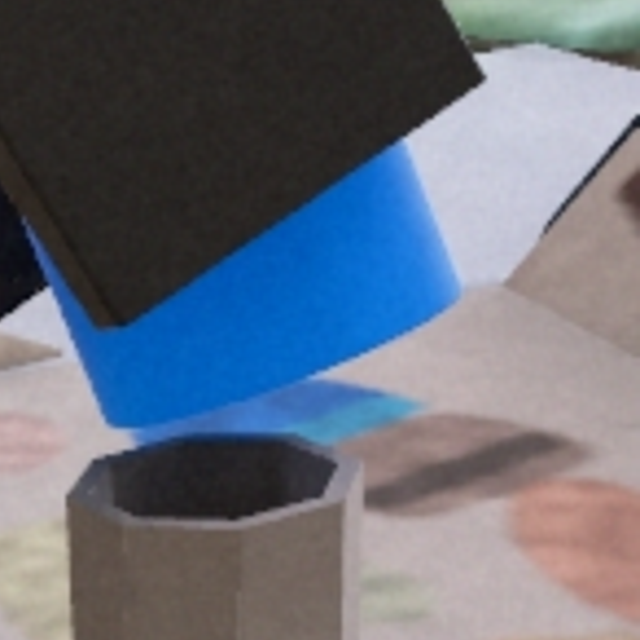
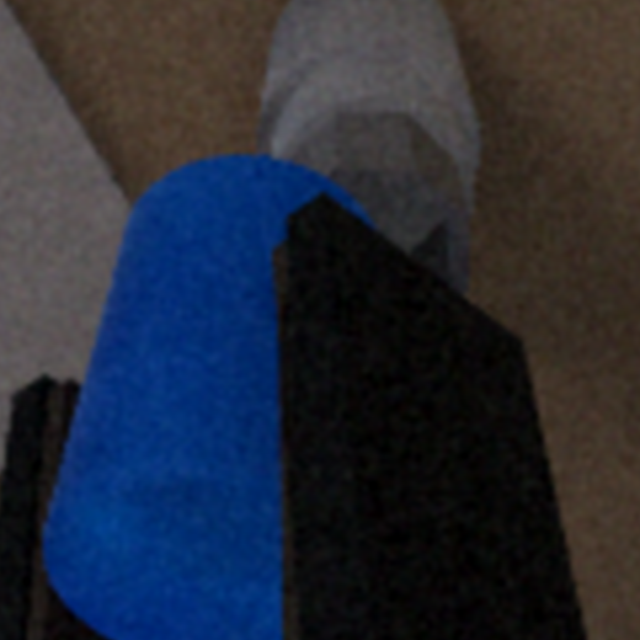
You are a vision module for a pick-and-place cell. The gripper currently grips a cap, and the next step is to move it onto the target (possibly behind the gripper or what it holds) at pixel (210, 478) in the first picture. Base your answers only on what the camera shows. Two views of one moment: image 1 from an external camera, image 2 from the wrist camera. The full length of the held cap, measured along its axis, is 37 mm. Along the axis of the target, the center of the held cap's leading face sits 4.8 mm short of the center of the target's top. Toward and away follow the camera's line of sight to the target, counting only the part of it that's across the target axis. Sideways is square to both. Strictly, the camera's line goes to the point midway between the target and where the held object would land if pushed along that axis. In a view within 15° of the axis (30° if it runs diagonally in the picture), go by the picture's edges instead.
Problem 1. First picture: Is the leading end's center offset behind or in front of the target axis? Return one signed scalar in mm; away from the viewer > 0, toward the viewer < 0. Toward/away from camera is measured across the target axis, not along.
10.6
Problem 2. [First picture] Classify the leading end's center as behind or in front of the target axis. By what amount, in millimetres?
Behind, 10.6 mm
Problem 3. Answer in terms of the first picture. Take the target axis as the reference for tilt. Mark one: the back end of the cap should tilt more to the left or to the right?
right
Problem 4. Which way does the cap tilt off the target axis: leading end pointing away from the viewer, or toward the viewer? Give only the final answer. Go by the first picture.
Toward
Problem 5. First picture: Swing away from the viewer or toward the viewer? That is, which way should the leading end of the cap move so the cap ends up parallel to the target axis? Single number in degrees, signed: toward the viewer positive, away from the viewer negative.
-9
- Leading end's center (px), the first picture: (276, 360)
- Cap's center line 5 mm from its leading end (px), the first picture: (251, 297)
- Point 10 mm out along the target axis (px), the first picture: (209, 342)
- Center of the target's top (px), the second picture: (375, 258)
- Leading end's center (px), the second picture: (253, 258)
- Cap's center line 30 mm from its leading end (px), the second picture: (209, 507)
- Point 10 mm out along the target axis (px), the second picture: (378, 297)
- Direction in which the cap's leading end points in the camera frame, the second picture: [0.10, -0.67, 0.74]
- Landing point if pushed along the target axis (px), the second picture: (256, 240)
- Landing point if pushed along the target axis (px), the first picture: (276, 422)
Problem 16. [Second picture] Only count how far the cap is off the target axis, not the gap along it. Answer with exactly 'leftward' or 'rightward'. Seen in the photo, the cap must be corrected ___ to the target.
rightward
